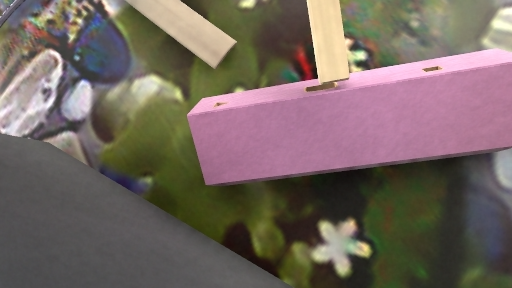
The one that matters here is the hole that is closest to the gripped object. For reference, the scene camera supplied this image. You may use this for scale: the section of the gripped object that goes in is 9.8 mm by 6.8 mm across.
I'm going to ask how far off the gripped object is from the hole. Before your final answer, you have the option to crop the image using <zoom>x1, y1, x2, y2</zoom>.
<zoom>270, 0, 410, 140</zoom>
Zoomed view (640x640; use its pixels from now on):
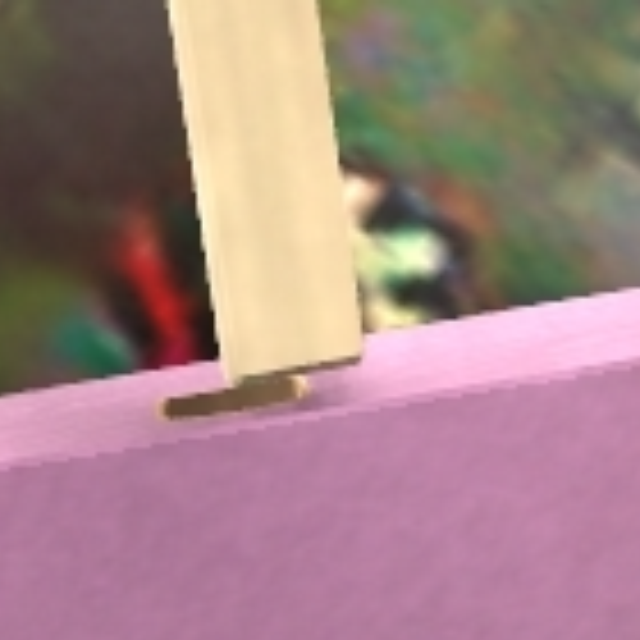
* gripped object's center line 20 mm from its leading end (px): (253, 92)
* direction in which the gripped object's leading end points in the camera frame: [0.18, 0.97, 0.15]
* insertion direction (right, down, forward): [0.19, 0.92, 0.35]
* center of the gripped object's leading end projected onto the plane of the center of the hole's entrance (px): (299, 404)
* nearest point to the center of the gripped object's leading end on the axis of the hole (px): (228, 372)
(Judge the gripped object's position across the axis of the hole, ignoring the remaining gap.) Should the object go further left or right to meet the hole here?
left
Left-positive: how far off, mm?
-4.8 mm
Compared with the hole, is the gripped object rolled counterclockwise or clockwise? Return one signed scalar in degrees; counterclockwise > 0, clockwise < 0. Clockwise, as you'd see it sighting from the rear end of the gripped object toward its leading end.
6
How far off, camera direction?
4.5 mm too close to the camera.
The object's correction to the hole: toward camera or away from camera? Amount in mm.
Away from camera, 4.5 mm.
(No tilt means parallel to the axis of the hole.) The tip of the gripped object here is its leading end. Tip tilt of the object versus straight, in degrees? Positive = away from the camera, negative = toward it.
-12°
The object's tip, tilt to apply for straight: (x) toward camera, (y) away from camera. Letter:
y
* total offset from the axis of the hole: 6.6 mm
